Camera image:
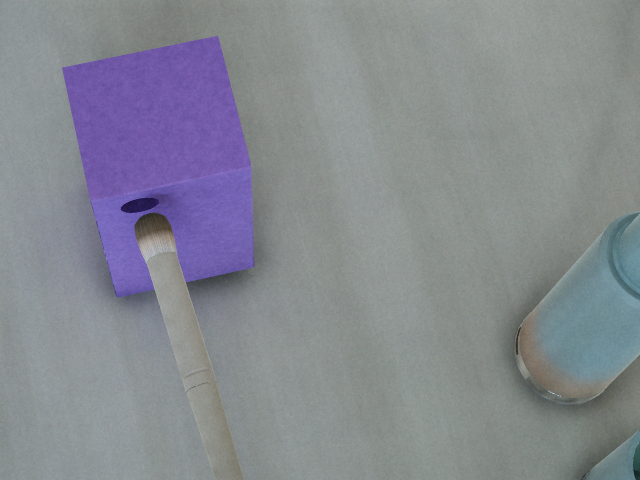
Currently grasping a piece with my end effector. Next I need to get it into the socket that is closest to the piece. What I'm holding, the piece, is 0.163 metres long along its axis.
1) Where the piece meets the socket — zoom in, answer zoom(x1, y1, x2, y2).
zoom(40, 110, 260, 330)
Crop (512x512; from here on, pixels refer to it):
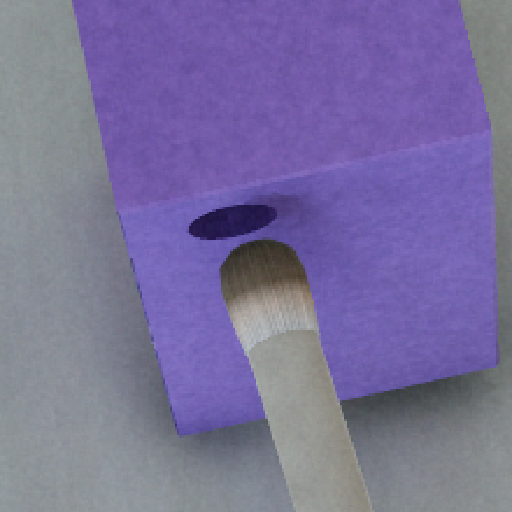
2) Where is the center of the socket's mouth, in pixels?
[232, 221]
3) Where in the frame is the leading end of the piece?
[252, 244]
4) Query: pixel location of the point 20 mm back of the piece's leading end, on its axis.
[299, 398]
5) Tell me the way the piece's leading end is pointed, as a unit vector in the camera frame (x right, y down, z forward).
[-0.31, -0.90, 0.29]
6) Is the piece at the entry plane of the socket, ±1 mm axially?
No
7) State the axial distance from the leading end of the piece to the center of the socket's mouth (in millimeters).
6.2 mm
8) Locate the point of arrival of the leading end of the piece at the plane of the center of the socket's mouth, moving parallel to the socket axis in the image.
[241, 198]
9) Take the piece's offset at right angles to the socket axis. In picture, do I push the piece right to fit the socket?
No
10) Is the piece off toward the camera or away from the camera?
toward the camera
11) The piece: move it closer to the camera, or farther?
Farther
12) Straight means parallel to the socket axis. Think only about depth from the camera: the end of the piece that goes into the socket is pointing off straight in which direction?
Toward the camera
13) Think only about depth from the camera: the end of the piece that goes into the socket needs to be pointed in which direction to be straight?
Away from the camera
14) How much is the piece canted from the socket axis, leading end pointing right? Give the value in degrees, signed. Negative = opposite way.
-4
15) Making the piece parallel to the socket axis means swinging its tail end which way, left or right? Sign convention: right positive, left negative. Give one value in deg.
-4
